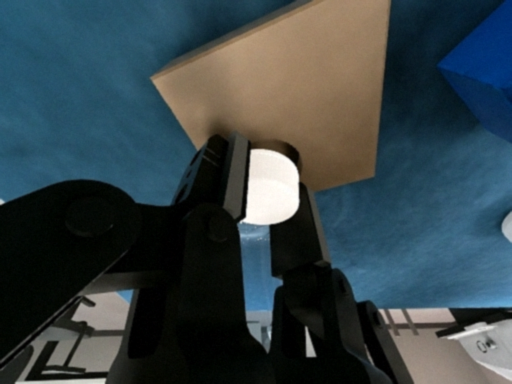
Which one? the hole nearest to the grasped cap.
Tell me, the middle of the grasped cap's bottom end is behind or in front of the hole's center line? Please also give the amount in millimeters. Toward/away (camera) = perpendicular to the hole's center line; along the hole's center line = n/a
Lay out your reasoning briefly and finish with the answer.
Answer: Leading end at x=261, y=178, hole at x=267, y=170
Gap along the axis ≈ 9.2 mm
Pushed straight in, it lands at x=260, y=165
Its miss has a component of 5.8 px toward the viewer
Scale that way ≈ 1.68 px/mm
Offset = 5.8 / 1.68 = 3.5 mm
Final answer: 3.5 mm in front

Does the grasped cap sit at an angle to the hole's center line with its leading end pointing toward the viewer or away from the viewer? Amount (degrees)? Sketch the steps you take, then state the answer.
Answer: Leading end at x=261, y=178
10 mm back along its center line: x=259, y=196
If it were straight, that would be at x=262, y=194
The difference has a component of 2.0 px away from the viewer
At about 1.75 px/mm, that's 2.0 / 1.75 = 1.1 mm
Its back end leans asin(1.1 / 10) = 6° that way, so its leading end points toward the viewer
Final answer: 6° toward

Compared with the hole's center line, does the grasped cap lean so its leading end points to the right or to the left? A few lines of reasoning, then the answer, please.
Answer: Leading end at x=261, y=178
10 mm back along its center line: x=259, y=196
If it were straight, that would be at x=262, y=194
The difference has a component of 3.1 px to the left
At about 2.49 px/mm, that's 3.1 / 2.49 = 1.2 mm
Its back end leans asin(1.2 / 10) = 7° that way, so its leading end points to the right
Final answer: Right

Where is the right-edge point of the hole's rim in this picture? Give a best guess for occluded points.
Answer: x=302, y=166

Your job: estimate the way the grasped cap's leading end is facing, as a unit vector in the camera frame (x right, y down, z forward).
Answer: [0.08, -0.78, 0.62]

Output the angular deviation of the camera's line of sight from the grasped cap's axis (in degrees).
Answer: 47

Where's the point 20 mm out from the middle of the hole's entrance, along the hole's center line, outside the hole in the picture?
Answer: x=271, y=200

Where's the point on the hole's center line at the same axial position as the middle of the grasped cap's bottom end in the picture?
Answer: x=269, y=183

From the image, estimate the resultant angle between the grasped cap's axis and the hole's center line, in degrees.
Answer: 10
